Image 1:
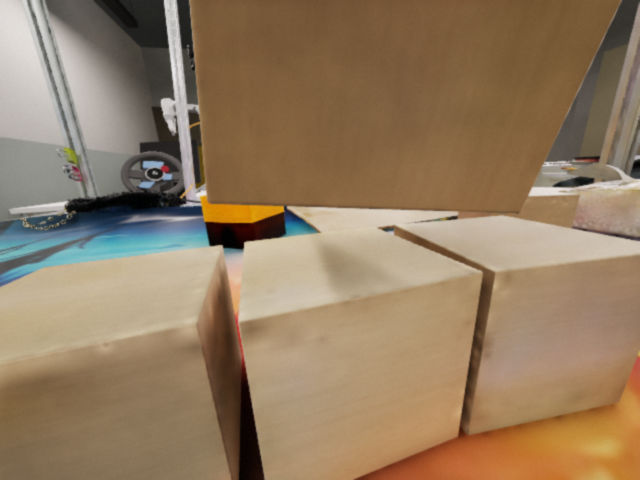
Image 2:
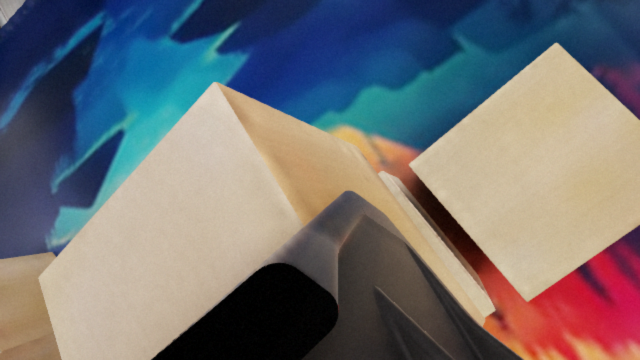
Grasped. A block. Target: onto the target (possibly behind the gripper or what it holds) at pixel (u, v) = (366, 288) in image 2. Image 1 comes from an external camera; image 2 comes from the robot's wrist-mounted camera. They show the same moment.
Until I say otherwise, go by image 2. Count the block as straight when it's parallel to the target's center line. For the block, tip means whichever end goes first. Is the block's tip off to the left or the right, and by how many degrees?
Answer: The right, 12°
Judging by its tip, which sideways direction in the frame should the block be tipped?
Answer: Left
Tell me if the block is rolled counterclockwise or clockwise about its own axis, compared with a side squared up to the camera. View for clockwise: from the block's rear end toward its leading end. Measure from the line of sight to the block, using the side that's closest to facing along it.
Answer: counterclockwise
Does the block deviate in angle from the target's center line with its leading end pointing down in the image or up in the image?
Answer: down
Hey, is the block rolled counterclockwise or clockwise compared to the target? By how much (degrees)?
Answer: 1 deg clockwise
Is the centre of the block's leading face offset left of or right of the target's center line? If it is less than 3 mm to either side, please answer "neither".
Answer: left
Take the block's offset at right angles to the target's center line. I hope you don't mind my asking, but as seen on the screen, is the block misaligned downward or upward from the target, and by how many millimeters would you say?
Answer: Upward, 6.7 mm
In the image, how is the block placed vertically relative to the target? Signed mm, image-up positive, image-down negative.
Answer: +6.7 mm
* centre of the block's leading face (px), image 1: (340, 177)
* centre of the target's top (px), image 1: (335, 253)
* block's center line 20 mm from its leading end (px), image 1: (352, 92)
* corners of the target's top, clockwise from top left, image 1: (243, 241), (373, 225), (486, 271), (236, 322)
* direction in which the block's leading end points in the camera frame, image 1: [-0.11, 0.91, 0.41]
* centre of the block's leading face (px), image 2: (336, 283)
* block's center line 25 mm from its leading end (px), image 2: (289, 296)
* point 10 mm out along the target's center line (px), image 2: (361, 295)
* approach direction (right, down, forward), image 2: [0.29, 0.04, 0.96]
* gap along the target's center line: 24.4 mm
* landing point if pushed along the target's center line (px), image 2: (353, 268)
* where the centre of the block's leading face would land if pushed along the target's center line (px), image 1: (342, 261)
